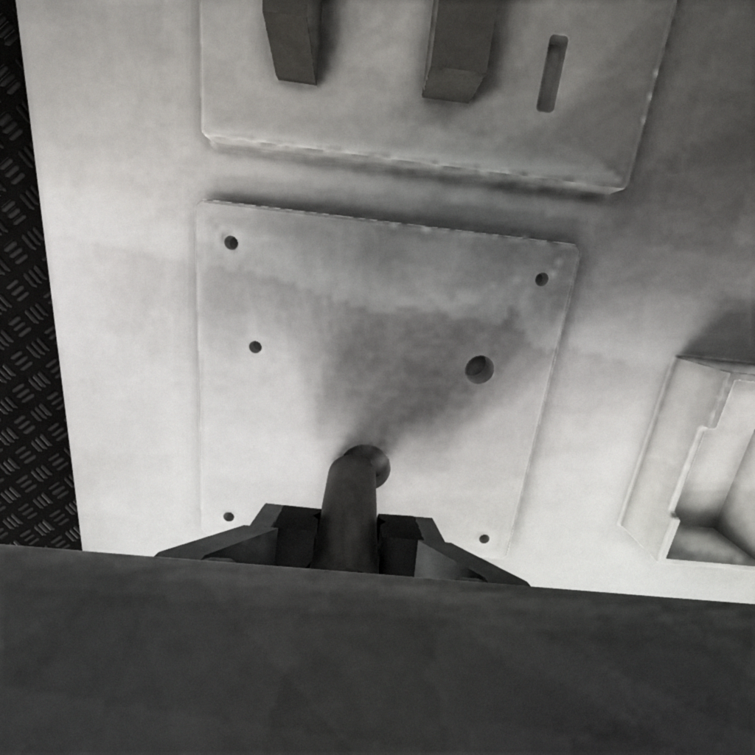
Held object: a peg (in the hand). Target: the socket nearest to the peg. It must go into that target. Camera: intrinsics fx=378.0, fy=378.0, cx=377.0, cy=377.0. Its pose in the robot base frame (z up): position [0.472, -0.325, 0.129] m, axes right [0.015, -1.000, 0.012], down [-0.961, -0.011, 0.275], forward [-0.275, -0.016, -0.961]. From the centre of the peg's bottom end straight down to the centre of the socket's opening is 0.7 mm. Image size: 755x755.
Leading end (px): (351, 475)
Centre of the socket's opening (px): (365, 468)
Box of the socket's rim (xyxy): [339, 444, 390, 490]
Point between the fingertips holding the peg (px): (346, 536)
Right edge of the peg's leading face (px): (375, 476)
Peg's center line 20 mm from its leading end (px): (348, 512)
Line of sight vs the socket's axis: 29.5 degrees
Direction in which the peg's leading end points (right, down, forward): [-0.02, -0.29, 0.96]
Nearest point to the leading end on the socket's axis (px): (364, 469)
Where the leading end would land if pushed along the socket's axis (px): (352, 474)
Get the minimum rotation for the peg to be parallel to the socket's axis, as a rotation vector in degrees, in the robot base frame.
[-1, 1, 0]
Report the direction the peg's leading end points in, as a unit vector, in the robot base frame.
[0.02, 0.01, -1.00]
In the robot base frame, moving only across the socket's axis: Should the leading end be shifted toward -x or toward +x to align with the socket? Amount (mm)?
2.3 mm +x
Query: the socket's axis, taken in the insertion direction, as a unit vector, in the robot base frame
[0.00, 0.00, -1.00]
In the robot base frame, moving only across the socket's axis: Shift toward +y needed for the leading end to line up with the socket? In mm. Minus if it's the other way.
-4.4
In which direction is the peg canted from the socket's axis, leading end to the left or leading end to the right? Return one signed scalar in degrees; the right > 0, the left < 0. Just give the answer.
-0.6
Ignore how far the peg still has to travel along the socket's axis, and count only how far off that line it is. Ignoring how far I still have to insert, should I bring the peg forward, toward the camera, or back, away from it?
I should bring it forward.
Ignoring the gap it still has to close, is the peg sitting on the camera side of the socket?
No
